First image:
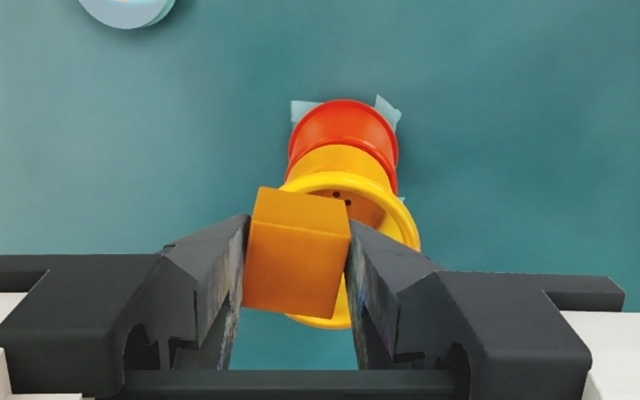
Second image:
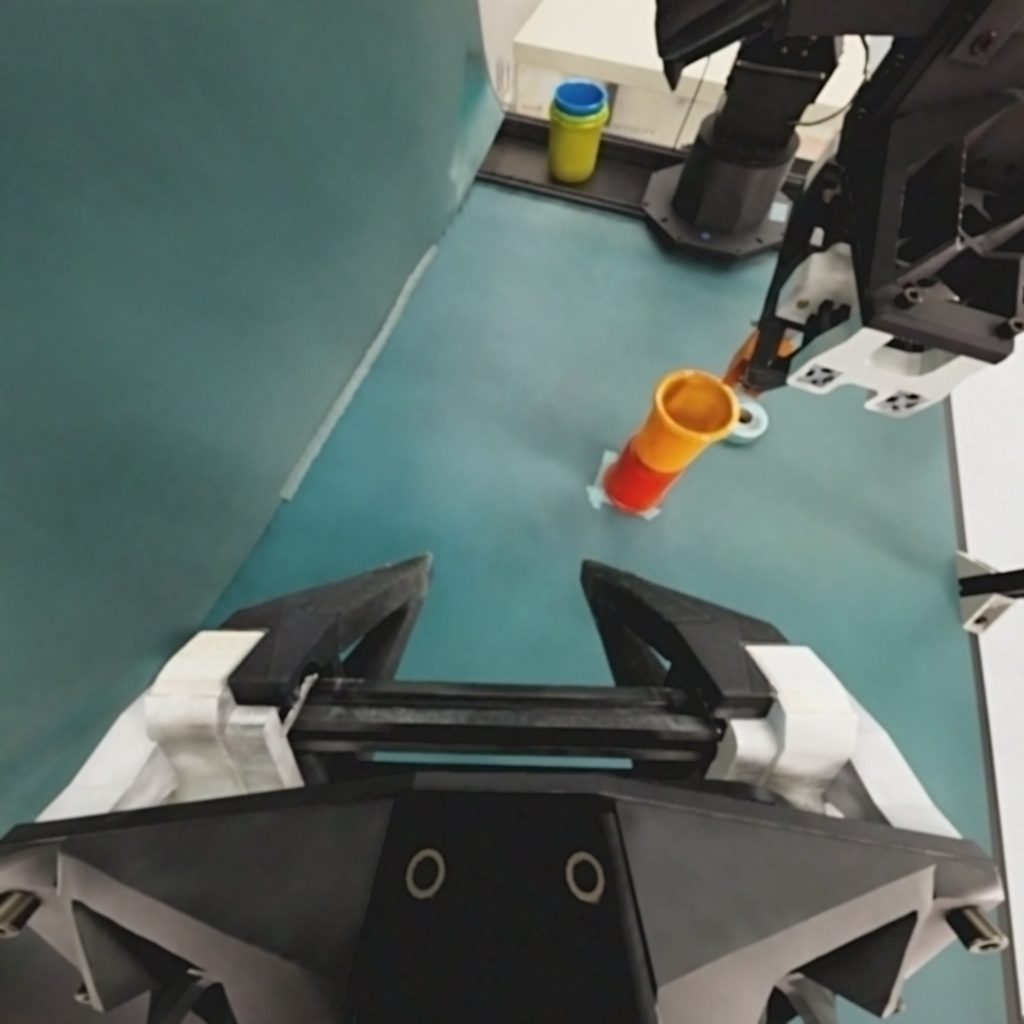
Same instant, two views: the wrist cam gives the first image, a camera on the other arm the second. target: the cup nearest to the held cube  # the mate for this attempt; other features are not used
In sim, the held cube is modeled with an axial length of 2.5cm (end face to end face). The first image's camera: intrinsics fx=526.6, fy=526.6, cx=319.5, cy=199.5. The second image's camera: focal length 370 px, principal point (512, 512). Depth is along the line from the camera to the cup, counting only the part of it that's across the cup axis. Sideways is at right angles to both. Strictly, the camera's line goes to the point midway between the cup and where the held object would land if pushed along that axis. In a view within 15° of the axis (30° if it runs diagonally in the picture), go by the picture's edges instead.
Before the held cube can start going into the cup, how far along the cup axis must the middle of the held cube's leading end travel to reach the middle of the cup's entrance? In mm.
21 mm
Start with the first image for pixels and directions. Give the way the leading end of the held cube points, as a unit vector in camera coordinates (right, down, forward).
[-0.02, -0.36, 0.93]
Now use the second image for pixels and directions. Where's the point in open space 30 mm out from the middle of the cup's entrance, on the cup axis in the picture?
(720, 372)
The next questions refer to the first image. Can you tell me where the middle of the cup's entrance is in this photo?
(332, 258)
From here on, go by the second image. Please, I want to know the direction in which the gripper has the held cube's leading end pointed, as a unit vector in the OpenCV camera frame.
[0.01, 0.29, 0.96]
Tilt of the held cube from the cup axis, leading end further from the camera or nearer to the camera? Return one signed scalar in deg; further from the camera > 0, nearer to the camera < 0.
4
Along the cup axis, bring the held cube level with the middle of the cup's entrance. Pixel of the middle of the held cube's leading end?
(726, 398)
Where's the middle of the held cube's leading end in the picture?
(744, 377)
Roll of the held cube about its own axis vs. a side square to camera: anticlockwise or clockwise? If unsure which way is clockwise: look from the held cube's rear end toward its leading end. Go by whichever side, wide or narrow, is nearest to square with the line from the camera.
Anticlockwise
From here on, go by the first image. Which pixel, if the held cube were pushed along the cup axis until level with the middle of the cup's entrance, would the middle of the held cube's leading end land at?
(302, 204)
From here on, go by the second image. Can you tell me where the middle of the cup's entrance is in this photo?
(696, 402)
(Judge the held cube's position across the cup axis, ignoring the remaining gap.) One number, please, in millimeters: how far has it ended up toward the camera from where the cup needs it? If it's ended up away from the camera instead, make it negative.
-17 mm
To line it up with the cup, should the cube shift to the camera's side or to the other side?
the camera's side
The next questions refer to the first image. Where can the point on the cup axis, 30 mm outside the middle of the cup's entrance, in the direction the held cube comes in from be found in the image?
(328, 306)
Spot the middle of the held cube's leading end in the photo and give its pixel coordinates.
(295, 231)
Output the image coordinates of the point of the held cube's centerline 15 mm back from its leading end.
(294, 254)
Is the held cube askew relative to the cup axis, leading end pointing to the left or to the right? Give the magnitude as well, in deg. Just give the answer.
5° left
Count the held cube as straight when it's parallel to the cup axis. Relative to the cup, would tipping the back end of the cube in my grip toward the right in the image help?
No
